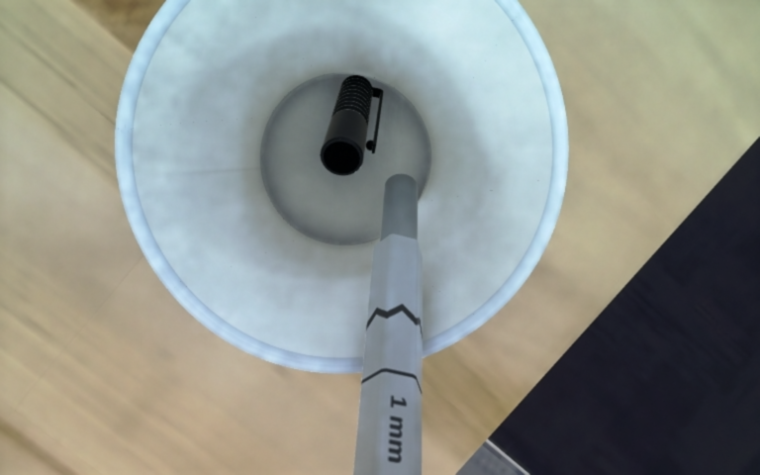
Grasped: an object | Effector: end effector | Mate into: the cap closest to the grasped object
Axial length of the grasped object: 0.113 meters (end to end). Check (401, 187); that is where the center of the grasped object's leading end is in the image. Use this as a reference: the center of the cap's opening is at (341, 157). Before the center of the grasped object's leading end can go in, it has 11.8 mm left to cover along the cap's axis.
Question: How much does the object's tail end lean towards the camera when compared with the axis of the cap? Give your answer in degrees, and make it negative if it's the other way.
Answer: -1
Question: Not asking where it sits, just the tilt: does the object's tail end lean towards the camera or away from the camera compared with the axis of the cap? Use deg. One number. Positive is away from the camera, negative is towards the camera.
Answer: 1
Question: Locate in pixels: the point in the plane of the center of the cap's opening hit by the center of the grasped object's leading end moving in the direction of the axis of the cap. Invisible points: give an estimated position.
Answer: (402, 164)
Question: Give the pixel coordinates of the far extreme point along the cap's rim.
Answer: (340, 173)
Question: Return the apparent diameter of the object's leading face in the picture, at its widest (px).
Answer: 33
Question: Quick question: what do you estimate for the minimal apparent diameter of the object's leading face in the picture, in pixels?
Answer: 27
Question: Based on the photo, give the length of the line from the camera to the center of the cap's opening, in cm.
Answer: 16.7 cm
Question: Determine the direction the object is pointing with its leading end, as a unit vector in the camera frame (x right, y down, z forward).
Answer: [0.05, -0.63, 0.77]
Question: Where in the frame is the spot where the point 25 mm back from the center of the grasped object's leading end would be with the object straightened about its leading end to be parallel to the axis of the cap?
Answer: (397, 246)
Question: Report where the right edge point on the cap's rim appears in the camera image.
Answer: (359, 160)
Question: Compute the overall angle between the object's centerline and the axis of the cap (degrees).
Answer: 1
